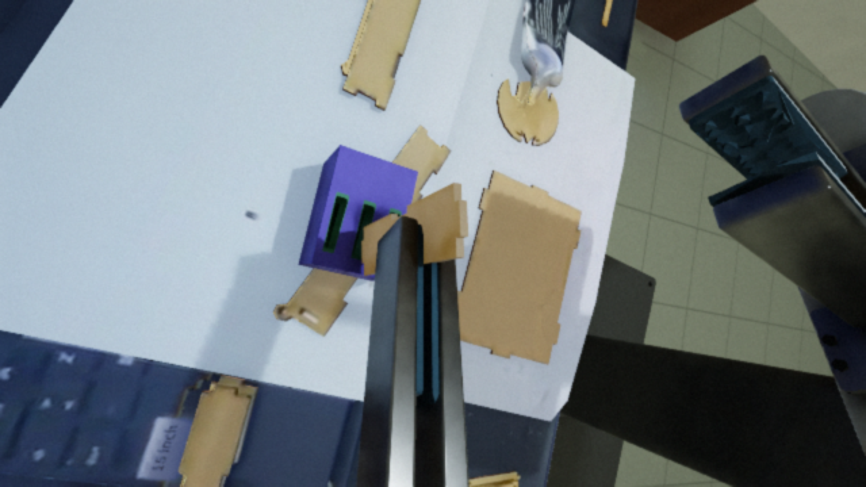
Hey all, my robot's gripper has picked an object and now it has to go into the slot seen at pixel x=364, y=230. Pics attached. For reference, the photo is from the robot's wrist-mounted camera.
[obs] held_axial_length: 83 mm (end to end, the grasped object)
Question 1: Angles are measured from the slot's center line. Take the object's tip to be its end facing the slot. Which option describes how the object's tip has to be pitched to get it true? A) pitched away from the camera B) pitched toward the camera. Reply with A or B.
A
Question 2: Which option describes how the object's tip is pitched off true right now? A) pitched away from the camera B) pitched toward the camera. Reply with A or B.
B
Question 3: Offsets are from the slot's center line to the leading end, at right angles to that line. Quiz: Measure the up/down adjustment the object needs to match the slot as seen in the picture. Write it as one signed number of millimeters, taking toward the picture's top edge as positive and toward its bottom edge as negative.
+9.5 mm
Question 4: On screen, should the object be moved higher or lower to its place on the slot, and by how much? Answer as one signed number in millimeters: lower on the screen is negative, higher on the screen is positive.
+9.5 mm
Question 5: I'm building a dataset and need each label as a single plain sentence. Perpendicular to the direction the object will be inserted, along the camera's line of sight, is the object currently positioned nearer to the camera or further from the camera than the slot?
It is positioned nearer to the camera.
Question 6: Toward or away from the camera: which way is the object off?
Toward the camera
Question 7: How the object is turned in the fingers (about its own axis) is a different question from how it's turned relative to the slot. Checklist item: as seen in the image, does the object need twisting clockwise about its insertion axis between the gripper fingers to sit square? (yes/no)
Yes
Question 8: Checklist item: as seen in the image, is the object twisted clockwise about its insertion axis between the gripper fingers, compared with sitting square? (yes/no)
No
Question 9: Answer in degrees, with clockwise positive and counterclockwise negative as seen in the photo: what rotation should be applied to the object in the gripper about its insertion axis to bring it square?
+11.8°
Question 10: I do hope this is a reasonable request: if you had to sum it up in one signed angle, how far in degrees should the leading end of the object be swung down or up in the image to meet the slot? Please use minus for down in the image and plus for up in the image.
+3.5°
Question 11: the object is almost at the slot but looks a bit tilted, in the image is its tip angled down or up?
its tip is angled down.
